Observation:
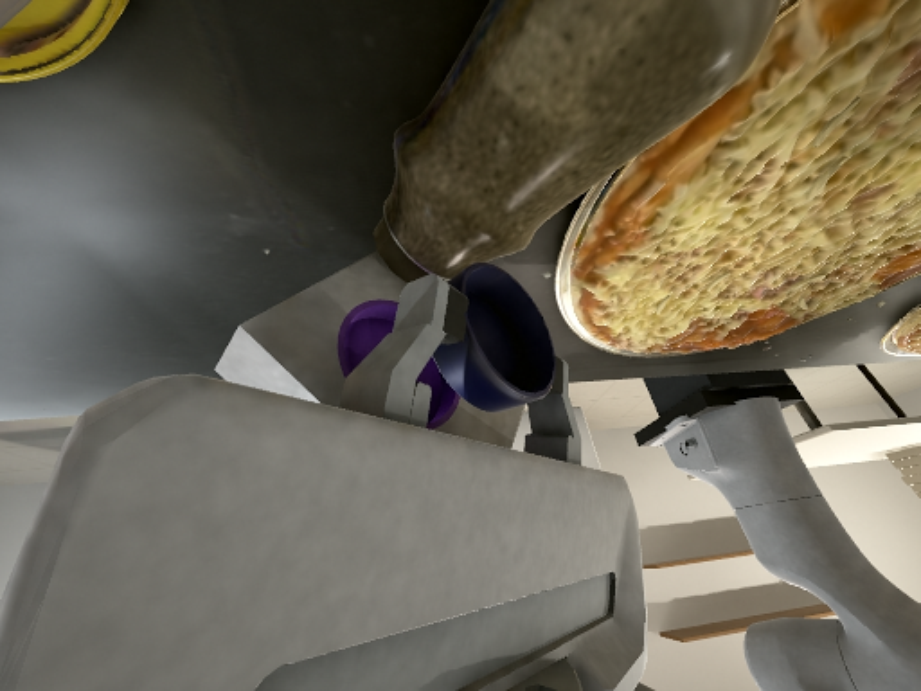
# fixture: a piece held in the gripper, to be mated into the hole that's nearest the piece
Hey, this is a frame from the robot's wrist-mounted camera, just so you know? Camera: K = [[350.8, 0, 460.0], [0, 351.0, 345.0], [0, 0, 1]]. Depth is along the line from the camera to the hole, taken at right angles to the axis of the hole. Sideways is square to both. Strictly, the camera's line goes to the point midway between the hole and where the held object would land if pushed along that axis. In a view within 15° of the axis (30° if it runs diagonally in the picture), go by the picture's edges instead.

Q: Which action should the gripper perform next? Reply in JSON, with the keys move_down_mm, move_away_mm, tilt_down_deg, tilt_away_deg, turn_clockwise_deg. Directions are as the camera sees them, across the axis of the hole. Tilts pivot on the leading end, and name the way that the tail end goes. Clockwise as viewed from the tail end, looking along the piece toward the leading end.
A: {"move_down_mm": -12.9, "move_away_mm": -4.7, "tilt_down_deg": -5, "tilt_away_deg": 1, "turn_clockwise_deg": 0}
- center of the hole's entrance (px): (406, 360)
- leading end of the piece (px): (476, 346)
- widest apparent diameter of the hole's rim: 133 px
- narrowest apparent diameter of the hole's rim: 96 px
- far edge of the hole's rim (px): (441, 338)
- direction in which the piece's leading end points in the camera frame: [-0.69, 0.38, 0.61]
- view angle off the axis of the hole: 44.8°
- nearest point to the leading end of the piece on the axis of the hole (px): (452, 325)
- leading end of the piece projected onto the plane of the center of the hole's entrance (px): (428, 379)
